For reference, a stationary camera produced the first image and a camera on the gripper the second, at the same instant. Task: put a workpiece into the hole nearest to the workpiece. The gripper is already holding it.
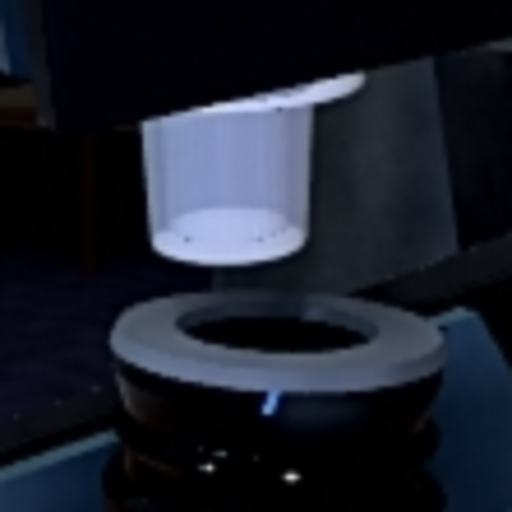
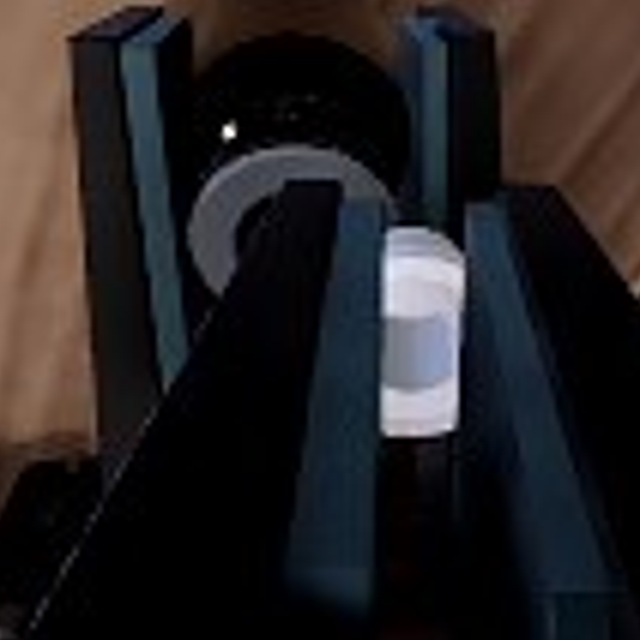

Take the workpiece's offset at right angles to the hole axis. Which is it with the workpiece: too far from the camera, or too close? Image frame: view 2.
Too far from the camera, 2 mm.
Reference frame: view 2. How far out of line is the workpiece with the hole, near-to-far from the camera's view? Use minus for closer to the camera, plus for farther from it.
+2 mm
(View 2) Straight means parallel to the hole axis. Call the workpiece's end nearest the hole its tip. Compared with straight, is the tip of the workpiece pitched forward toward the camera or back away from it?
The tip is pitched back away from the camera.
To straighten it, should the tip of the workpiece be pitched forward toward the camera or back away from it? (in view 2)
The tip should be pitched forward toward the camera.
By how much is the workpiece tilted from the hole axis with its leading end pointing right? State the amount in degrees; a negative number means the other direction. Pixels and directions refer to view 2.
4.7
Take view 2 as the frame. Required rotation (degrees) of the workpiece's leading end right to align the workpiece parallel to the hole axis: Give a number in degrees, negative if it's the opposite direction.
-4.7
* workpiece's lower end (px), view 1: (228, 240)
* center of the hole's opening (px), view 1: (276, 326)
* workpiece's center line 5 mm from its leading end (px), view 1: (226, 164)
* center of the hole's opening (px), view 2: (297, 245)
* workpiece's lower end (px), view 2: (410, 275)
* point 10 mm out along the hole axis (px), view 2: (298, 312)
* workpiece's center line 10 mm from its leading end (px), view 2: (412, 336)
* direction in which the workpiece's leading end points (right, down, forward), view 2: [-0.04, -0.50, 0.87]
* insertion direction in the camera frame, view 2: [-0.13, -0.58, 0.81]
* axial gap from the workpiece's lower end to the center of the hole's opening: 3 mm
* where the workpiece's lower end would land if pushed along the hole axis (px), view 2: (406, 255)
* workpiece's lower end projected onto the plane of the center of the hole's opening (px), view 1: (227, 288)
